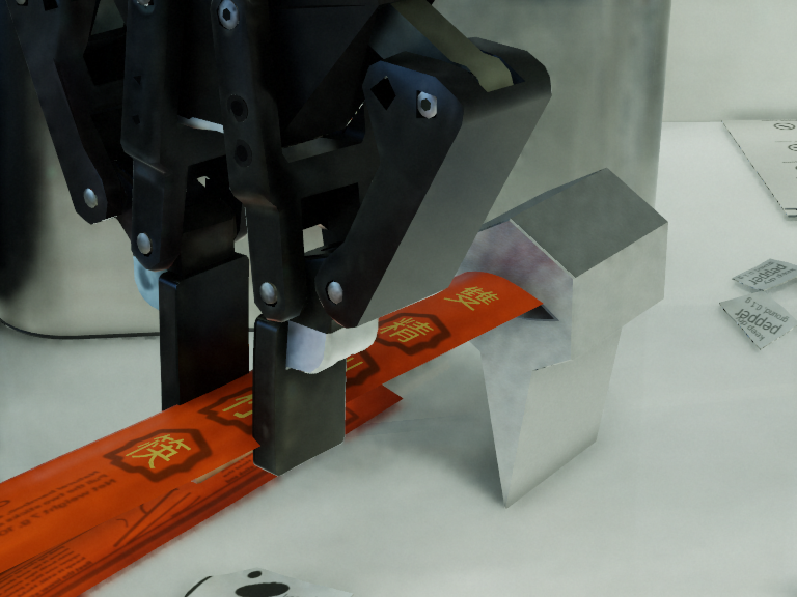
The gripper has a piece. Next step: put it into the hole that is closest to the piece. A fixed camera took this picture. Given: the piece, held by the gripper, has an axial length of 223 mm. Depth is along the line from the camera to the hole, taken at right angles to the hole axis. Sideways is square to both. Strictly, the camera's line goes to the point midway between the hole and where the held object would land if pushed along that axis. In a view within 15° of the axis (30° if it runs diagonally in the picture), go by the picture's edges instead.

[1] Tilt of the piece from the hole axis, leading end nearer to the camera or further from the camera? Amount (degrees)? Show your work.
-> If it were straight, the piece would be seen about 41° from end-on
It's seen about 43° from end-on
Its rear end leans 43 - 41 = 2° further from the camera, so its leading end points nearer to the camera
Answer: 2° nearer
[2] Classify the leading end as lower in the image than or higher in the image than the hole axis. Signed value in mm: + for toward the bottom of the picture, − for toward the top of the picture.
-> -3.8
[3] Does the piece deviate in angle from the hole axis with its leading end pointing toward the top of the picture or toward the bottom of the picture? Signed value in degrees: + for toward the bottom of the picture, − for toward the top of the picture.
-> 3
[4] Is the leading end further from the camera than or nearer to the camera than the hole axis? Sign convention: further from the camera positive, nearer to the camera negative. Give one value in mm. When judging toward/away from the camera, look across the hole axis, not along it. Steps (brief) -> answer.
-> Leading end at (504, 286), hole at (508, 300)
Gap along the axis ≈ 2.9 mm
Pushed straight in, it lands at (511, 282)
Its miss has a component of 11.8 px nearer to the camera
Scale that way ≈ 2.82 px/mm
Offset = 11.8 / 2.82 = 4.2 mm
Answer: -4.2
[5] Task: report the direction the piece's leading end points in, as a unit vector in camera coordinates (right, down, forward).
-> [0.66, -0.30, 0.69]
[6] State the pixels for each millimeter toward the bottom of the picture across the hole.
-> 3.7
